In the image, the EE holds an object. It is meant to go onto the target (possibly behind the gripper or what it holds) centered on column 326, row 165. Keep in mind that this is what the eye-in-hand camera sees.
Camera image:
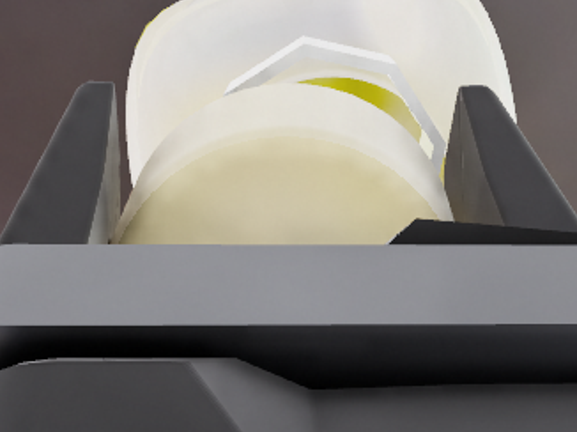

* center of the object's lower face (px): (288, 246)
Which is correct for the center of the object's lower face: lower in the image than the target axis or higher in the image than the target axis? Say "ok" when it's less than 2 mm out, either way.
lower
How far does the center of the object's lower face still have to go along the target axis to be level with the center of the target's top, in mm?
Unclear from nearly end-on: probably 14 to 34 mm. A side view would help.
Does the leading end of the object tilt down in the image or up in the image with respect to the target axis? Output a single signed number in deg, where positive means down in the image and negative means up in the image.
-6.5
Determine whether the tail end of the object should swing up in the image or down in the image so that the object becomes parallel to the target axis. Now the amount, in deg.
up, 6.5°
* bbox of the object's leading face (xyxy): [123, 84, 452, 400]
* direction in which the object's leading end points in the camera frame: [-0.04, -0.28, 0.96]
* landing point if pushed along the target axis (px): (288, 209)
